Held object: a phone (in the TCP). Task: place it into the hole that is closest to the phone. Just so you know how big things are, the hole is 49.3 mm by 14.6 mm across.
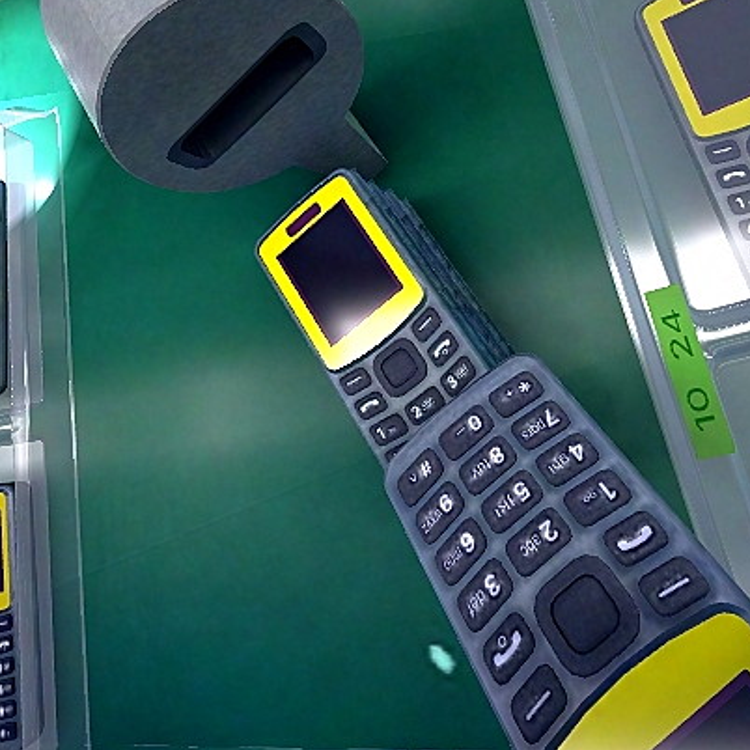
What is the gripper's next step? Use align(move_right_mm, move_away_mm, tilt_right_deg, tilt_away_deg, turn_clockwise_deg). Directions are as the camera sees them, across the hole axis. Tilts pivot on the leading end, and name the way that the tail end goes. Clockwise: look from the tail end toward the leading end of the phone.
align(-0.5, -0.2, 0, 25, -9)
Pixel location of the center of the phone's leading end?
[454, 407]
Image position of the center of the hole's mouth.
[248, 101]
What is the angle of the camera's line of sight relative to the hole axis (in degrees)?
49
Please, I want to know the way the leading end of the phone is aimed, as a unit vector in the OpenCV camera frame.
[-0.50, -0.57, 0.65]
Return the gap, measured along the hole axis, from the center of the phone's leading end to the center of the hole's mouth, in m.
0.1099
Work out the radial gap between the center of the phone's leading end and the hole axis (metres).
0.0005
